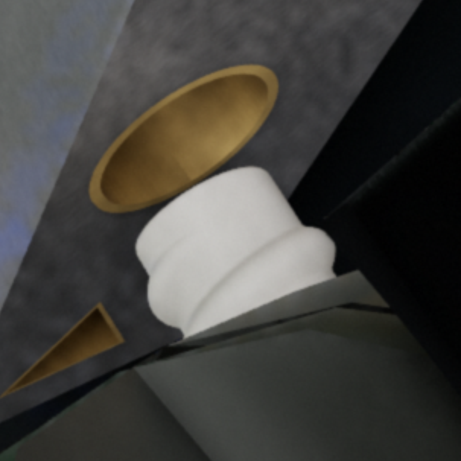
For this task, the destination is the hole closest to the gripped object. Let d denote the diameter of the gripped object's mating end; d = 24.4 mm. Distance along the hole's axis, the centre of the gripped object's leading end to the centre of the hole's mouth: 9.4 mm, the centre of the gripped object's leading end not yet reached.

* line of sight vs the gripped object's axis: 70°
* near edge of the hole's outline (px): [163, 106]
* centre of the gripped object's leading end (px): [202, 212]
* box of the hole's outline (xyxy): [100, 73, 268, 204]

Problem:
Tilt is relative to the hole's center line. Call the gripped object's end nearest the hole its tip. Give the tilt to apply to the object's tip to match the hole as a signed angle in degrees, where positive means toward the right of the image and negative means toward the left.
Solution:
-3°

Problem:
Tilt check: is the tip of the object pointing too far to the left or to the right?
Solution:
right
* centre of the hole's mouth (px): [186, 141]
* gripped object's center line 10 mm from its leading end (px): [241, 274]
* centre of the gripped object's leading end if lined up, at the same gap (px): [225, 195]
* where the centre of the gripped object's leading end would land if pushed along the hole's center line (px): [164, 158]
